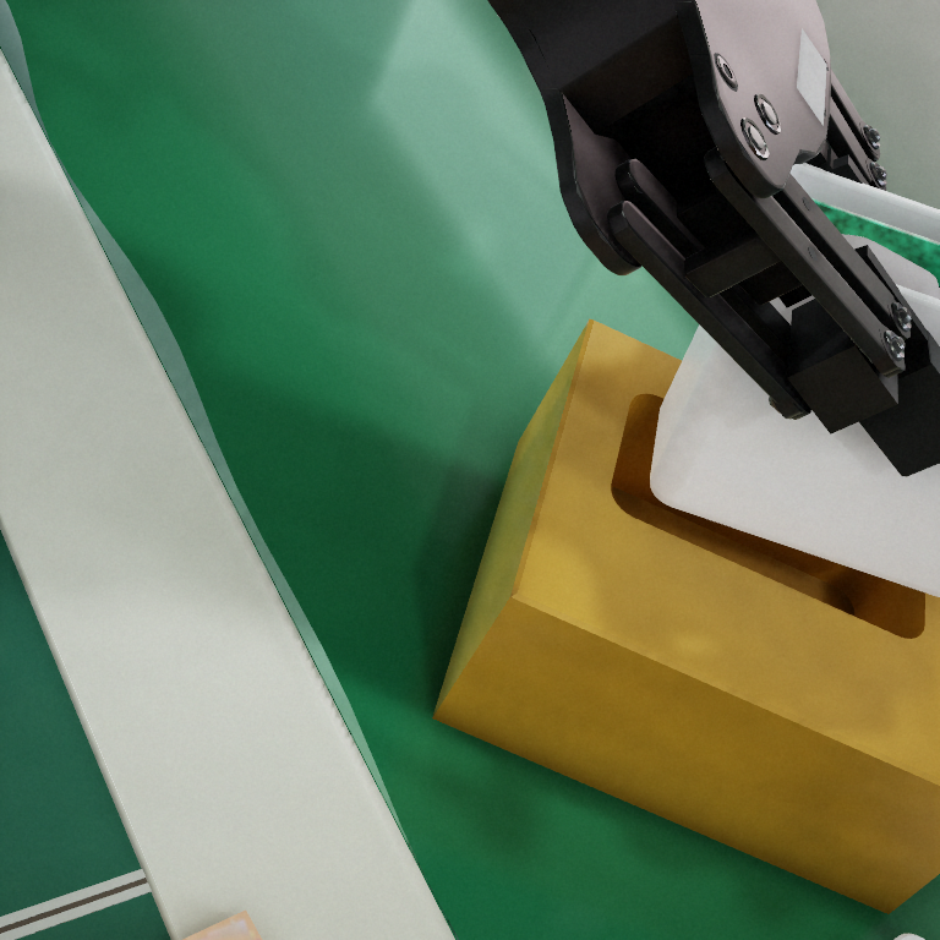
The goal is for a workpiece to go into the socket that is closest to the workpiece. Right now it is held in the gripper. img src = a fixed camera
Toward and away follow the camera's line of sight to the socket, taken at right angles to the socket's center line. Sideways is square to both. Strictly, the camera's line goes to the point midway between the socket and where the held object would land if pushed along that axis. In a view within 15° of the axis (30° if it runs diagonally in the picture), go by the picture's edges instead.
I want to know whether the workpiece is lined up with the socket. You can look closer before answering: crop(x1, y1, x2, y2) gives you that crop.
crop(370, 190, 940, 760)
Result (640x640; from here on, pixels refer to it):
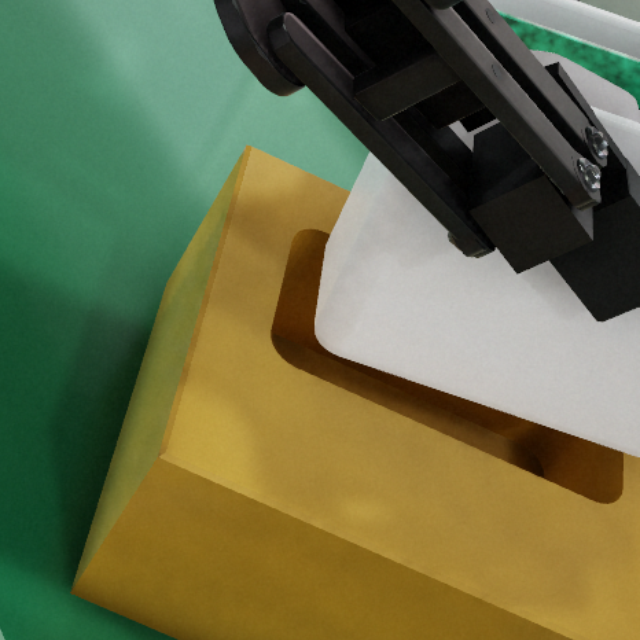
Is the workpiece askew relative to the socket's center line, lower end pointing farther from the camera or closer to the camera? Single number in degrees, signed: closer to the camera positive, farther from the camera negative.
1
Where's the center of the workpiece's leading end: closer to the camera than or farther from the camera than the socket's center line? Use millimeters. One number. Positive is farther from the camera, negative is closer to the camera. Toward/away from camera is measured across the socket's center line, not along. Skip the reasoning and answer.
2
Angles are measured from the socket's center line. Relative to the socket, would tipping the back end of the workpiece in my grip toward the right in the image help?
Yes
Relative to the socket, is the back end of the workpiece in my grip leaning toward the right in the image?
No
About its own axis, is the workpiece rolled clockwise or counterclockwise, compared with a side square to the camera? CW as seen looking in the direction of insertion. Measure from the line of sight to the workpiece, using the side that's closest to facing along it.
Counterclockwise
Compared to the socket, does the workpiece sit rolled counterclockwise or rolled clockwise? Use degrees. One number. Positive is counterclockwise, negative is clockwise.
1
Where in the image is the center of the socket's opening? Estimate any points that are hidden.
(454, 361)
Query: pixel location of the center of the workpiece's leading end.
(488, 348)
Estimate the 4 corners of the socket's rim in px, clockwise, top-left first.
(297, 219), (624, 369), (622, 514), (265, 353)
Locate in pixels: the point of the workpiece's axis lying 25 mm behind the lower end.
(554, 235)
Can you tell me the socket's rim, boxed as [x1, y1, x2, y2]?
[265, 219, 624, 514]
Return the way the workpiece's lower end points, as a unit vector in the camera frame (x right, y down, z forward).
[-0.27, 0.71, 0.65]
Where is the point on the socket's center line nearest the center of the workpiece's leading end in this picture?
(468, 344)
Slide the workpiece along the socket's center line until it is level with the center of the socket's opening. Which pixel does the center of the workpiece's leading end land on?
(474, 366)
